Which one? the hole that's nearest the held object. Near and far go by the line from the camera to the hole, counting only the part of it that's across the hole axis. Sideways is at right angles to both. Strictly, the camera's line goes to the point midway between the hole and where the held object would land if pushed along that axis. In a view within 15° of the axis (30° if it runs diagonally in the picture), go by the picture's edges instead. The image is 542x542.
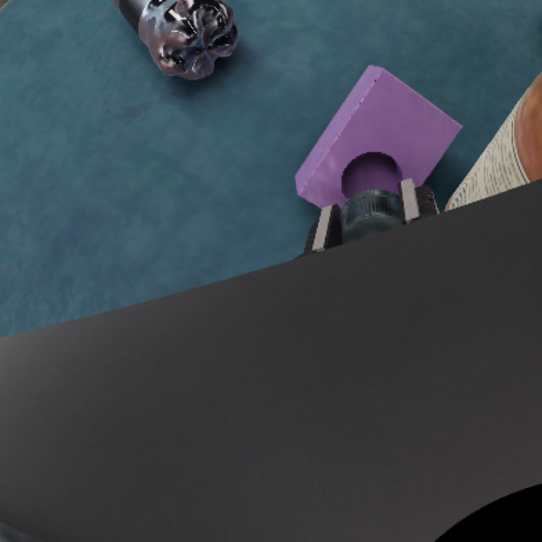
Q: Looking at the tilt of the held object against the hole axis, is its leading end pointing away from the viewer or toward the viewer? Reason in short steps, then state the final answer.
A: Leading end at (374, 214)
10 mm back along its center line: (376, 229)
If it were straight, that would be at (379, 222)
The difference has a component of 5.1 px away from the viewer
At about 2.0 px/mm, that's 5.1 / 2.0 = 2.6 mm
Its back end leans asin(2.6 / 10) = 15° that way, so its leading end points toward the viewer
So: toward
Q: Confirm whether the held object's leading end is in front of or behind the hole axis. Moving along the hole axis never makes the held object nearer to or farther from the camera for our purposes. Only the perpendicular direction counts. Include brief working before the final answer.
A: Leading end at (374, 214), hole at (372, 182)
Gap along the axis ≈ 21.1 mm
Pushed straight in, it lands at (365, 198)
Its miss has a component of 9.7 px away from the viewer
Scale that way ≈ 1.83 px/mm
Offset = 9.7 / 1.83 = 5.3 mm
So: behind
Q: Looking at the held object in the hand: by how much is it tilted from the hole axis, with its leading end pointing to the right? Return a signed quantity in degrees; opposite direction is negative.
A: 17
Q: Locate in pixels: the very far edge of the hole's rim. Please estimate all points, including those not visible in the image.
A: (387, 207)
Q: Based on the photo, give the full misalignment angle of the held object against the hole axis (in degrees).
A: 22 deg
